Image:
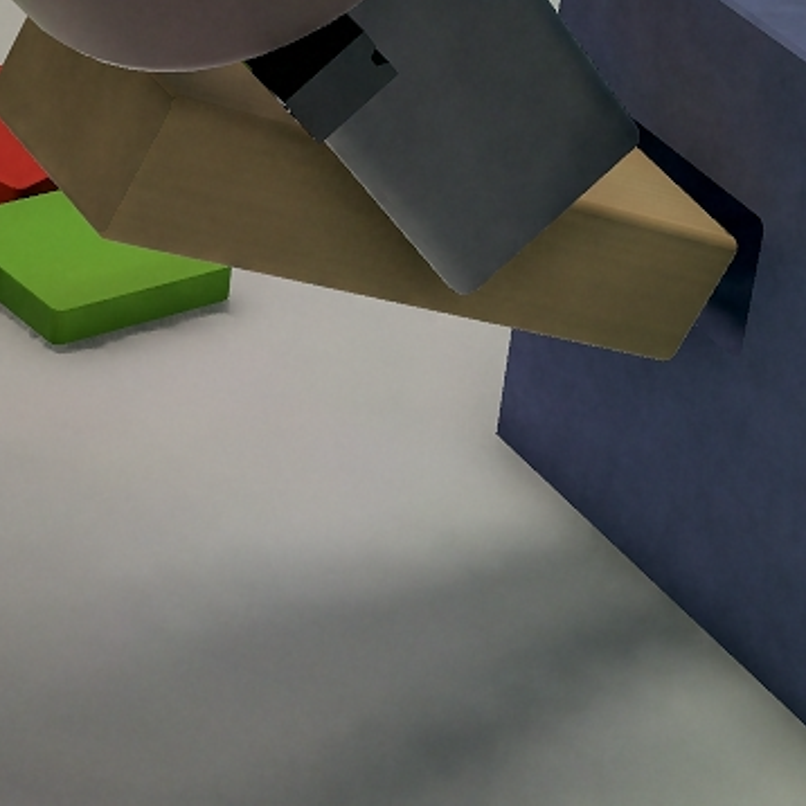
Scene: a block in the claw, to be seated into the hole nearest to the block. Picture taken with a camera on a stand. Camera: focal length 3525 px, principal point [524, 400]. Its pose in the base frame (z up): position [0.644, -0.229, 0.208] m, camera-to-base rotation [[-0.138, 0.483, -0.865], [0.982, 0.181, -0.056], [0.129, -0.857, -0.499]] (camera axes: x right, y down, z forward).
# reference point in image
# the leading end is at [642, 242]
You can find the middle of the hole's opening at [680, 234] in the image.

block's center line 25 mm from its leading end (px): [472, 199]
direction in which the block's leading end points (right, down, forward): [0.70, 0.14, 0.70]
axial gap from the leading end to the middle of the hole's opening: 5 mm
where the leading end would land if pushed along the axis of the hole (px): [679, 235]
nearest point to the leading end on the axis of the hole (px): [644, 241]

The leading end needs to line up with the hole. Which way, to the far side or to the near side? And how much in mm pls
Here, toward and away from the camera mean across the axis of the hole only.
0 mm

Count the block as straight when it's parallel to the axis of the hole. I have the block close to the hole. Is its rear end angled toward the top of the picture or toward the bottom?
Top

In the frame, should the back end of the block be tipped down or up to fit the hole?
down

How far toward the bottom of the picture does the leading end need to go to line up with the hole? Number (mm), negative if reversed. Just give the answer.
0

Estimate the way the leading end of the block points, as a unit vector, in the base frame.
[-0.64, 0.67, -0.38]

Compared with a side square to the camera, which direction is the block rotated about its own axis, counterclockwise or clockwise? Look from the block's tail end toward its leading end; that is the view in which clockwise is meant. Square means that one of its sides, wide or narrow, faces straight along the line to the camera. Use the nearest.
clockwise

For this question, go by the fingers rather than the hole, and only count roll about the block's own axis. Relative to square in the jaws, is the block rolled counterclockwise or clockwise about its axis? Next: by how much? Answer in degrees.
0°

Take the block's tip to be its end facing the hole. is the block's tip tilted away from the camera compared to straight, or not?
yes

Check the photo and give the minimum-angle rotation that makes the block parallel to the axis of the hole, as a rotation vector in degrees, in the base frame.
[17, 14, -3]

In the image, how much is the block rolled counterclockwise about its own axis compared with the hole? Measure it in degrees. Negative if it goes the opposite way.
-5
